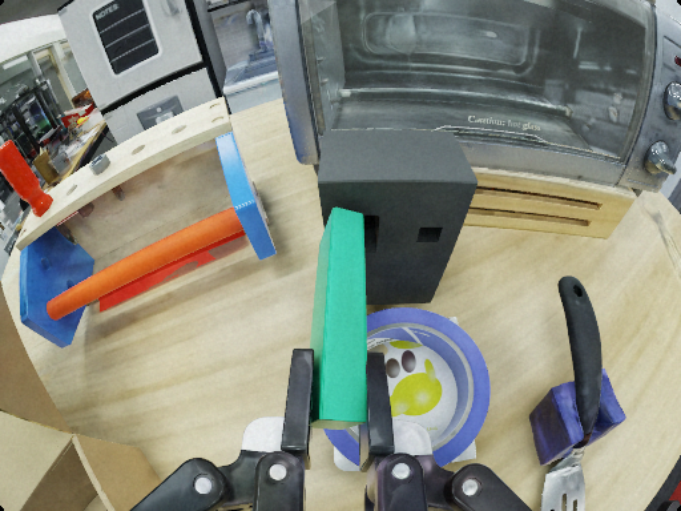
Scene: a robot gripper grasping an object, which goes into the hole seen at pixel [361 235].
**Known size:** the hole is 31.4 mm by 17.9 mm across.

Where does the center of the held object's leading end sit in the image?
[340, 230]

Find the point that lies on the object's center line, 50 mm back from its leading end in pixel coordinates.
[336, 322]

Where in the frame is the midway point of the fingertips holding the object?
[337, 365]

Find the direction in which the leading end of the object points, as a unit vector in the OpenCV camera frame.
[0.03, -0.77, 0.64]

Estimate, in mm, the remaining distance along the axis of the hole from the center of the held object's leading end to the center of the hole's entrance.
6.6 mm

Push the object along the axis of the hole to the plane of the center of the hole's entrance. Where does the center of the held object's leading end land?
[340, 220]

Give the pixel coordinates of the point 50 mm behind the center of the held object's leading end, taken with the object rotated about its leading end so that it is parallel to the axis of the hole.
[338, 325]

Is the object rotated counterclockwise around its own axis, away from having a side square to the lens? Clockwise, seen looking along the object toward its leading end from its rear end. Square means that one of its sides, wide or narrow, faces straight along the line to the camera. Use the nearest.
no

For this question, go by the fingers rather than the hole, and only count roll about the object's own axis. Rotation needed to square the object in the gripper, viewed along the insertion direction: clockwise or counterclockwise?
Counterclockwise

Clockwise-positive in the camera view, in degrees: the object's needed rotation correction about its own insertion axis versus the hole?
-19°

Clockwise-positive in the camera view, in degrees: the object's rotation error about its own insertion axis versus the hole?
19°

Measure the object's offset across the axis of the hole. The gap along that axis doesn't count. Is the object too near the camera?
Yes

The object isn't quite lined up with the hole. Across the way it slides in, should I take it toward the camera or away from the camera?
away

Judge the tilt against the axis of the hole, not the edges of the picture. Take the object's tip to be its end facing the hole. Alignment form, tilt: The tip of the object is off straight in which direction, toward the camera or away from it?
The tip is off straight by 3° away from the camera.

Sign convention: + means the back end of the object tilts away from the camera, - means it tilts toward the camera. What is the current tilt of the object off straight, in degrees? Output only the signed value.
-3

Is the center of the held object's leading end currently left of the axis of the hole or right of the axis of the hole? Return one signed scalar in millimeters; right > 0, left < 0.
-11.1

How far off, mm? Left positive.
11.1 mm
